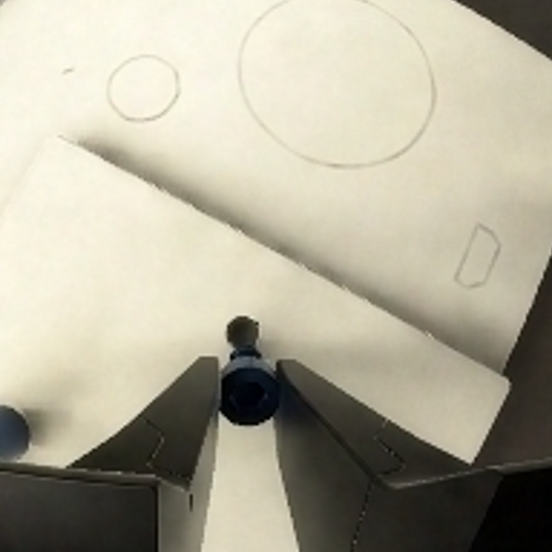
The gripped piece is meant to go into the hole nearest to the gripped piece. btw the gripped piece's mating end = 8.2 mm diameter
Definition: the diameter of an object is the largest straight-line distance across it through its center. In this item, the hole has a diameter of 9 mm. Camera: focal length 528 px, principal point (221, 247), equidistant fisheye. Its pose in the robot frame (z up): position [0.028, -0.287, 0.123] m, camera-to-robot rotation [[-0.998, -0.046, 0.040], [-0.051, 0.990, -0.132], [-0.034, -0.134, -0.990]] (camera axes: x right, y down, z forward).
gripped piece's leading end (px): (245, 360)
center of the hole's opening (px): (243, 333)
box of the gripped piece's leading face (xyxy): [228, 344, 262, 375]
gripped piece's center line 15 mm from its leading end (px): (246, 378)
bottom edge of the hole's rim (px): (243, 350)
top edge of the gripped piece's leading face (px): (245, 343)
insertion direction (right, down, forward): [0.03, 0.13, 0.99]
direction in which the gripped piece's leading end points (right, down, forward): [0.02, -0.05, 1.00]
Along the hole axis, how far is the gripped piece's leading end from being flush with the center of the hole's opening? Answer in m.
Can't tell exactly from nearly end-on: roughly 0.0000 to 0.0100 m. A side view would settle it.
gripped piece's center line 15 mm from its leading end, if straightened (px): (246, 365)
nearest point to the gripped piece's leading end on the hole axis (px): (243, 333)
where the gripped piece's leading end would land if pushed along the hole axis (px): (245, 358)
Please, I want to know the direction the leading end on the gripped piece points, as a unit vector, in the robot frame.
[0.02, -0.18, -0.98]
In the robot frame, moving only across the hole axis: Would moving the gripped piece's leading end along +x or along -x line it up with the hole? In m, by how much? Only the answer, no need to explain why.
+x, 0.0008 m
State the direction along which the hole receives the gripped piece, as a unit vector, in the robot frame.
[0.00, 0.00, -1.00]
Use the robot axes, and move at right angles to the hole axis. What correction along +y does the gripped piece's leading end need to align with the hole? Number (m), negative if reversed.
-0.0066
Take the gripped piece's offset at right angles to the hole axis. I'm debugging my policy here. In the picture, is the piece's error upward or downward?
Downward
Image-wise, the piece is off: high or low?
Low
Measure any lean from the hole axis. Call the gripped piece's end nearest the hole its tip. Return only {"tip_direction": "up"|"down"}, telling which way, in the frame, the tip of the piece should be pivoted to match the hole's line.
{"tip_direction": "down"}
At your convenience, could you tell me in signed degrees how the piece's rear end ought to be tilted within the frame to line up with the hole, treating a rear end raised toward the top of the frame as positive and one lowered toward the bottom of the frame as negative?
+11°
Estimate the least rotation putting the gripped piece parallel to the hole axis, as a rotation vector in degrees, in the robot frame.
[11, 1, 0]
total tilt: 11°
